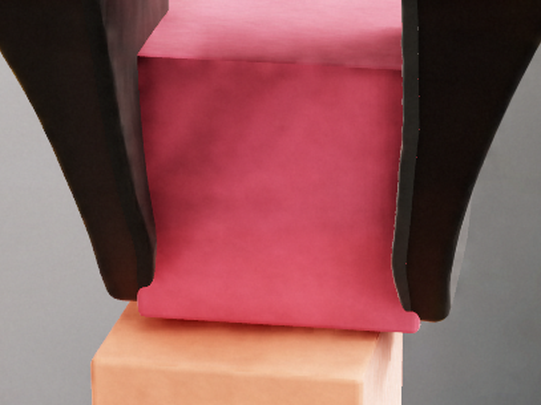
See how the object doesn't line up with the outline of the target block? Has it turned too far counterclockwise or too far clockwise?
counterclockwise

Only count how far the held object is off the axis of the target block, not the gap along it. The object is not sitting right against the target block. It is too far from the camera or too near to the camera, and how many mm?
Too far from the camera, by 11.0 mm.

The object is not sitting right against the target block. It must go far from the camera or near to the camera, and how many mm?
Near to the camera, by 11.0 mm.

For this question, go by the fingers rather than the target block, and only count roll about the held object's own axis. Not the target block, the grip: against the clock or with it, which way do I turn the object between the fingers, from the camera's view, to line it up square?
with

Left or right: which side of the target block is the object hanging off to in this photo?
right

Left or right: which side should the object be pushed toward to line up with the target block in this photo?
left

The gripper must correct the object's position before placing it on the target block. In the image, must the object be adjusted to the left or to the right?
To the left
